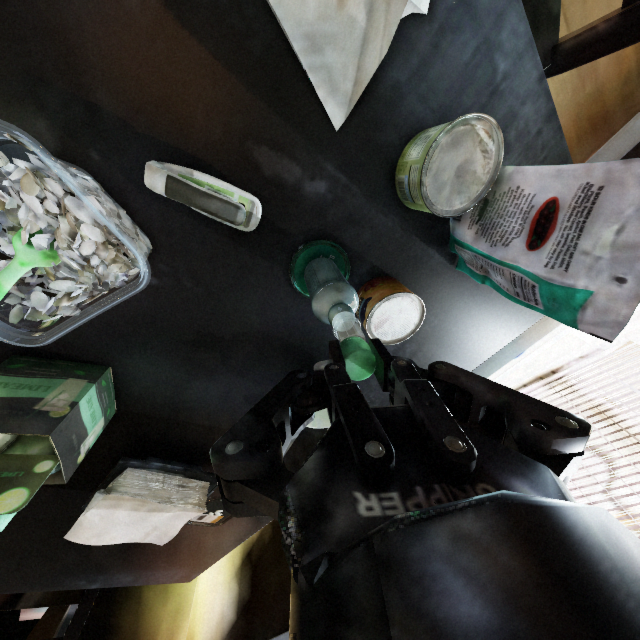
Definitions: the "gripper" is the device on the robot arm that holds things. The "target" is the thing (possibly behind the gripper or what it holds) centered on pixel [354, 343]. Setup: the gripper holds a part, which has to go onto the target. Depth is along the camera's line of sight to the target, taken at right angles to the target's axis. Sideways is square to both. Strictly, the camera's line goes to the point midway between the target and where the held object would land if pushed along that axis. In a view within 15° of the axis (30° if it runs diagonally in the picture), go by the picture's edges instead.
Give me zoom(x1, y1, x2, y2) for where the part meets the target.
zoom(300, 320, 400, 420)
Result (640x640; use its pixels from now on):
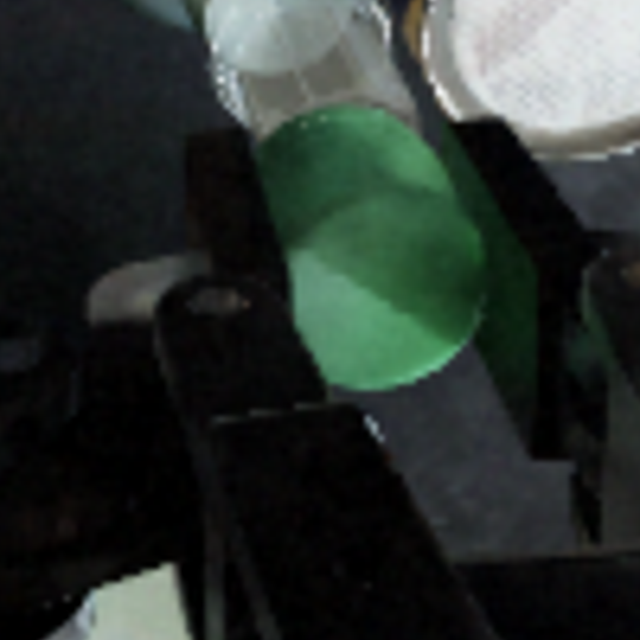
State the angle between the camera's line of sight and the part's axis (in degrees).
28
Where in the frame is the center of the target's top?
(346, 150)
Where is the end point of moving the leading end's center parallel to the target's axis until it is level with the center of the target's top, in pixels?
(319, 159)
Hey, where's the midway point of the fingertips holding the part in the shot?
(341, 200)
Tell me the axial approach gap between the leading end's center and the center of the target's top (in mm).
7.8
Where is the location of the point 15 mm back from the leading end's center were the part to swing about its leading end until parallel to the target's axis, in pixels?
(375, 285)
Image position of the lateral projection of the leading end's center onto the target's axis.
(365, 190)
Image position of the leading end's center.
(337, 199)
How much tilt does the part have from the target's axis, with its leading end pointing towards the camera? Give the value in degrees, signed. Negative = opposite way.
-16
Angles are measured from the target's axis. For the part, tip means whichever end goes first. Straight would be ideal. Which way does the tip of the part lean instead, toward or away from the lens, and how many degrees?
Away from the lens, 16°
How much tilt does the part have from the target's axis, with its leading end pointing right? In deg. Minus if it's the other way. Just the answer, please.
0
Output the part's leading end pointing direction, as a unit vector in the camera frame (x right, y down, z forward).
[-0.05, -0.30, 0.95]
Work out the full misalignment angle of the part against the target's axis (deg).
16
